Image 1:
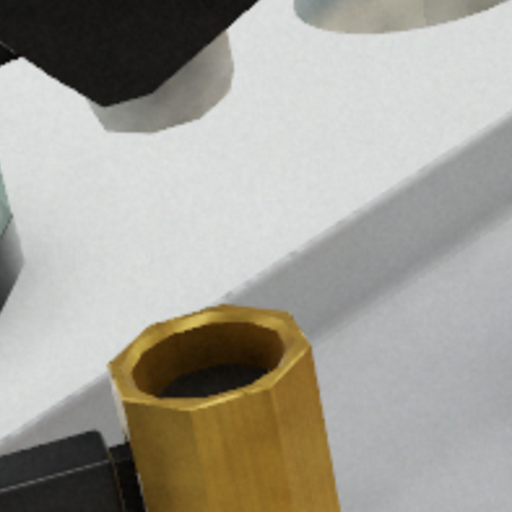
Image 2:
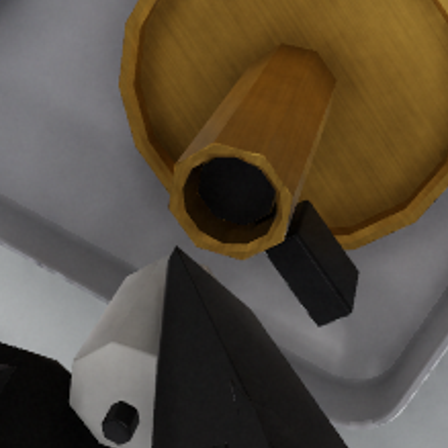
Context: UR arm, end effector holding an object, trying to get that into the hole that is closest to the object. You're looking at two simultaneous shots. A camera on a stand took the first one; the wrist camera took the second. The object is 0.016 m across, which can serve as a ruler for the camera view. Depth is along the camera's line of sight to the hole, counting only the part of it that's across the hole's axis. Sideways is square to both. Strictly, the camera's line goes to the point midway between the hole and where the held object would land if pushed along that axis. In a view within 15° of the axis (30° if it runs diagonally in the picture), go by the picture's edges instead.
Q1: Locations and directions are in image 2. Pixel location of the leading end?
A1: (182, 299)
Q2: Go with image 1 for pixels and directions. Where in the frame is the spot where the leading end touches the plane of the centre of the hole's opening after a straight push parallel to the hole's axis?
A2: (214, 360)
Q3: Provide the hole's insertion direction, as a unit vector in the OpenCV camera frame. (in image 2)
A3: [0.31, -0.32, 0.89]
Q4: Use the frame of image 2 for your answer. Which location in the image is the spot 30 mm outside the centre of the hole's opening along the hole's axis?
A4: (180, 292)
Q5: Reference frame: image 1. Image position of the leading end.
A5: (162, 104)
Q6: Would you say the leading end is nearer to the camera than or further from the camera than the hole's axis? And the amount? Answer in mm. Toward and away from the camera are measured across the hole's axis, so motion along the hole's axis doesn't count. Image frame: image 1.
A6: 2 mm nearer
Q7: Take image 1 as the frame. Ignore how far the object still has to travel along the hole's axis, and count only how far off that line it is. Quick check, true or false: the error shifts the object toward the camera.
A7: True
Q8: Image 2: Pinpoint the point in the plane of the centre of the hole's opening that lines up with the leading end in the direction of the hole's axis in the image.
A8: (236, 196)
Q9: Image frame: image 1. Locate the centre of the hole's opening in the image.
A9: (206, 353)
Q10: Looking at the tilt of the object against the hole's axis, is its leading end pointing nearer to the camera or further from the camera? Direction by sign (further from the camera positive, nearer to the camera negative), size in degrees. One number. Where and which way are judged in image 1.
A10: +0.9
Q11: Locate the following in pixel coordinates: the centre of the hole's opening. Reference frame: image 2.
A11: (228, 203)
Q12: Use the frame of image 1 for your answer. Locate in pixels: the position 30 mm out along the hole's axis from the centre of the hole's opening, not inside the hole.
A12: (160, 129)
